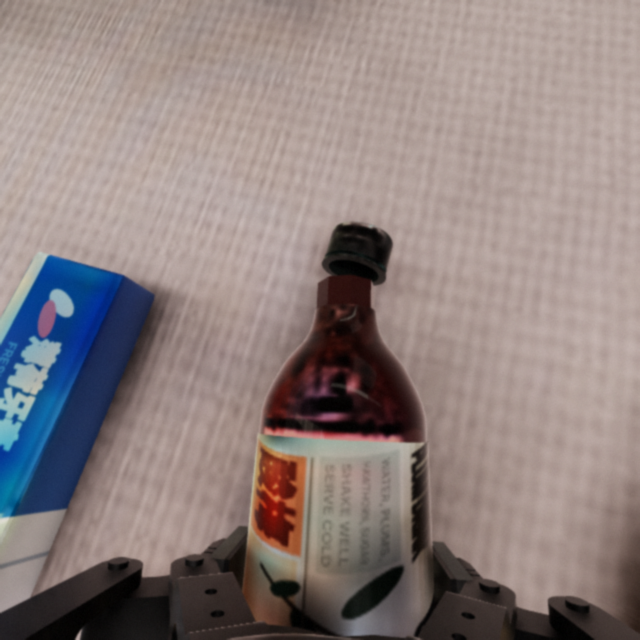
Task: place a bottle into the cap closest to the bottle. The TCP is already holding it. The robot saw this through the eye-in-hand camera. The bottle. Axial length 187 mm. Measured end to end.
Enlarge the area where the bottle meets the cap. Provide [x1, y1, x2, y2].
[160, 170, 470, 480]
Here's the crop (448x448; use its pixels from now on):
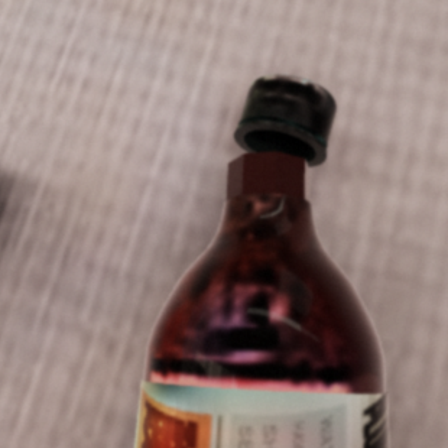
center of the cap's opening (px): [279, 147]
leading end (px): [269, 166]
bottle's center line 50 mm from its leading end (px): [263, 343]
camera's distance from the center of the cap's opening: 16.8 cm
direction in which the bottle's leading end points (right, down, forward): [0.05, -0.96, 0.27]
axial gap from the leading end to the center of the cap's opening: 10.1 mm
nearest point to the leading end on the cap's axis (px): [271, 177]
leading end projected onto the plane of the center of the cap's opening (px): [277, 135]

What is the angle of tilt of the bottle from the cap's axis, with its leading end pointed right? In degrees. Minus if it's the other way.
-13

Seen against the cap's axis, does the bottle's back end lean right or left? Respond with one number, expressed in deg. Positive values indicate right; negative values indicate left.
13

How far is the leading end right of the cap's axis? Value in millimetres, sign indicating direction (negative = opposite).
-1.4

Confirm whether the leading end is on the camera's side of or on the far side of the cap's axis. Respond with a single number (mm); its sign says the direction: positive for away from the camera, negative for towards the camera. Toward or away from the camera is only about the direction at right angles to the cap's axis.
-8.6

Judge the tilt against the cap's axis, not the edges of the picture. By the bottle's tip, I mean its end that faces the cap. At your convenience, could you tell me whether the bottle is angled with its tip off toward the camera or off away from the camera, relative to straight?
Away

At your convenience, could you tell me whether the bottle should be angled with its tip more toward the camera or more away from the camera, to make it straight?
Toward
